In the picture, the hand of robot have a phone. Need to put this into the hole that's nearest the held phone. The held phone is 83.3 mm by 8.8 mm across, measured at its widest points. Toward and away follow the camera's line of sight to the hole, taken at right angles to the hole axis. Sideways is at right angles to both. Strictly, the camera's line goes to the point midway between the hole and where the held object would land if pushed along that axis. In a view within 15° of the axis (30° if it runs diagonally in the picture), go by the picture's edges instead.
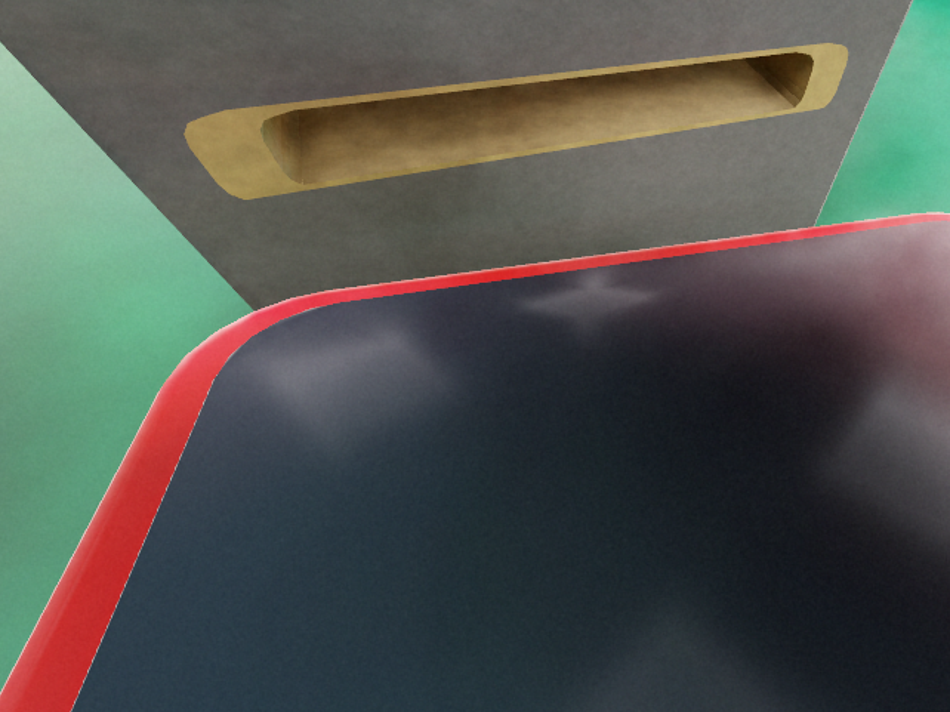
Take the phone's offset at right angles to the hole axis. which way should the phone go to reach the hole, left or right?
right

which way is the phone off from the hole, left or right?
left

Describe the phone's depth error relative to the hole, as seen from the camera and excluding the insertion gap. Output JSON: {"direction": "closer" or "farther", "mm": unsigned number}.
{"direction": "closer", "mm": 3}

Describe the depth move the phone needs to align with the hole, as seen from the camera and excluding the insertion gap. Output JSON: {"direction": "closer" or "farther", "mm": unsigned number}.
{"direction": "farther", "mm": 3}

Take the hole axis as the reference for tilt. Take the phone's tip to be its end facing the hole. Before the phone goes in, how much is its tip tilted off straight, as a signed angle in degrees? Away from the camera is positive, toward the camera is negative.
+12°

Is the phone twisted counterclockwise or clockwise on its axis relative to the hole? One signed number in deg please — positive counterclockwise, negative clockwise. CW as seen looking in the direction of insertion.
-2

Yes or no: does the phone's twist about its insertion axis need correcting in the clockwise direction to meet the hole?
No
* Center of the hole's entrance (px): (586, 110)
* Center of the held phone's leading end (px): (667, 271)
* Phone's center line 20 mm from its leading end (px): (745, 403)
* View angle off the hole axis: 32°

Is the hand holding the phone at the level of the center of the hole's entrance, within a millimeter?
No
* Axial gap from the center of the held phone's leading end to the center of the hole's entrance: 0.038 m
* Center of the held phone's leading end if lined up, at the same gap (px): (692, 276)
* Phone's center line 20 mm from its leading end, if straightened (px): (757, 421)
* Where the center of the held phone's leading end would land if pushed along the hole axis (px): (563, 100)
